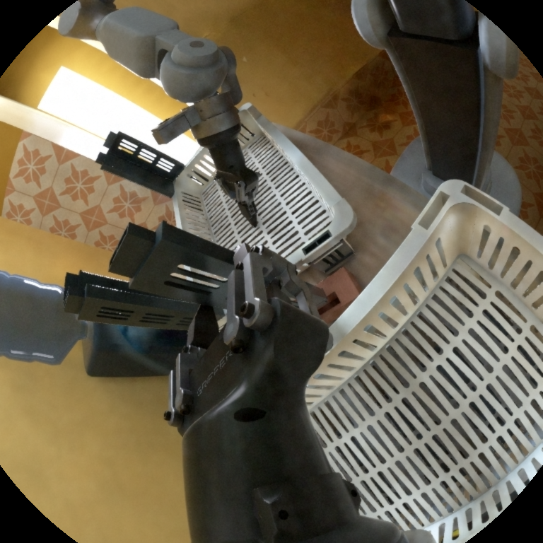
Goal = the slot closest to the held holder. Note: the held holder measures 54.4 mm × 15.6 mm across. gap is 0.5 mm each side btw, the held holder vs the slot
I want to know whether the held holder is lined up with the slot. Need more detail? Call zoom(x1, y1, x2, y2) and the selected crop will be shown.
zoom(150, 200, 340, 390)
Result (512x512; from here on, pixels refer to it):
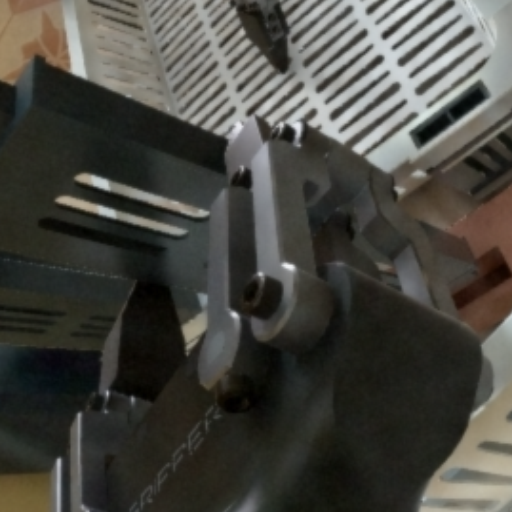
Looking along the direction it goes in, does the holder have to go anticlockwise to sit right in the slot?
Yes
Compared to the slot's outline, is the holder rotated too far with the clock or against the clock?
with
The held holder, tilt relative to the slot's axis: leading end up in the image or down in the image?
Down
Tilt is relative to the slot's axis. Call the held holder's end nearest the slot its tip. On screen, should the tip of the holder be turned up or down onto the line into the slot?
up
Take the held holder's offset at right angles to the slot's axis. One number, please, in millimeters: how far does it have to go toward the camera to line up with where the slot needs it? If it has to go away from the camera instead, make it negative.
+6.1 mm
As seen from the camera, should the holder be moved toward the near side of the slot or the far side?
near
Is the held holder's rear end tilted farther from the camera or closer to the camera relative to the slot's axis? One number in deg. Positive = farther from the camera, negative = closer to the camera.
+5
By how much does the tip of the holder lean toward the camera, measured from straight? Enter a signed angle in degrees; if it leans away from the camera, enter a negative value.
5°
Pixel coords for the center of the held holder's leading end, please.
[442, 287]
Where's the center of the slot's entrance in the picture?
[457, 291]
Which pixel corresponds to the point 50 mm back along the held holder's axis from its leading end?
[382, 271]
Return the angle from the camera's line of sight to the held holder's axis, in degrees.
30°
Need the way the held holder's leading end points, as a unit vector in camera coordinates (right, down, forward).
[0.63, 0.25, 0.73]
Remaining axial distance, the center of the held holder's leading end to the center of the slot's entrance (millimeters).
4.1 mm
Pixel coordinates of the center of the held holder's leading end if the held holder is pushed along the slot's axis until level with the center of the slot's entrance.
[445, 288]
